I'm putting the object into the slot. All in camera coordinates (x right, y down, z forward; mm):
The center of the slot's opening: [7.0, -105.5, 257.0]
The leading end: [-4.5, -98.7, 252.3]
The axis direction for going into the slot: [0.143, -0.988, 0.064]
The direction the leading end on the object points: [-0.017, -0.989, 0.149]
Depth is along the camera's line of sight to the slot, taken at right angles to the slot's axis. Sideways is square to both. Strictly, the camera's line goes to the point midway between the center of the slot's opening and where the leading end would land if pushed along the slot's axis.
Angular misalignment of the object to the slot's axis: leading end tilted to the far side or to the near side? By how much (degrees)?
6° to the far side

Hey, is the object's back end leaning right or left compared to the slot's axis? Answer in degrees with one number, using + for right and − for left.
+9

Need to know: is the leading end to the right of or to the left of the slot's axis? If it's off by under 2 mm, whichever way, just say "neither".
left

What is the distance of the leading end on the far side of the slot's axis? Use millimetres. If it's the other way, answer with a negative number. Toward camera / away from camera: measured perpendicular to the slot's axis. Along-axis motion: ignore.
-3.6
